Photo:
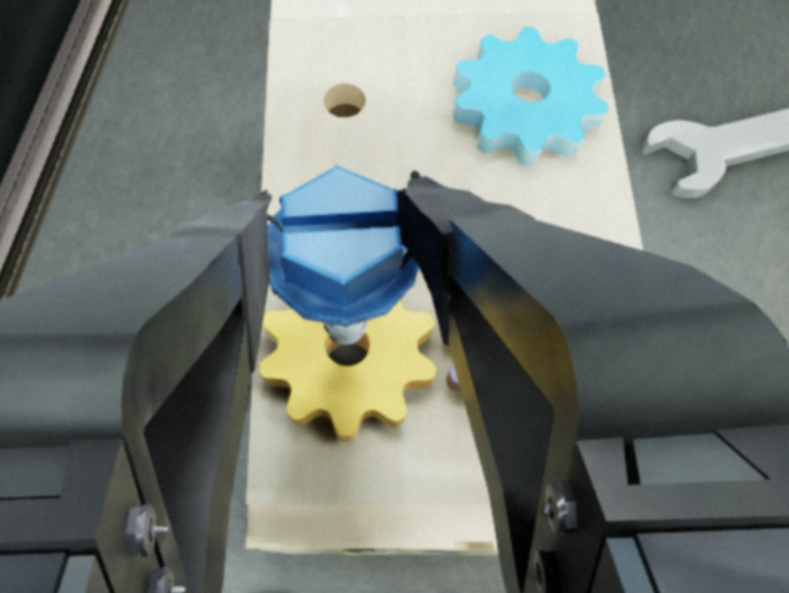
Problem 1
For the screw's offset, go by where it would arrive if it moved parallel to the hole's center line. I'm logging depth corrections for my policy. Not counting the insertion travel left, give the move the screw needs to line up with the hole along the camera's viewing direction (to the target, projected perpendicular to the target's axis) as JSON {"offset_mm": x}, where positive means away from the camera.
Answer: {"offset_mm": 1.7}
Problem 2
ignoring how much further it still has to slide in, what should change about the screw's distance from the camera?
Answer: make it farther
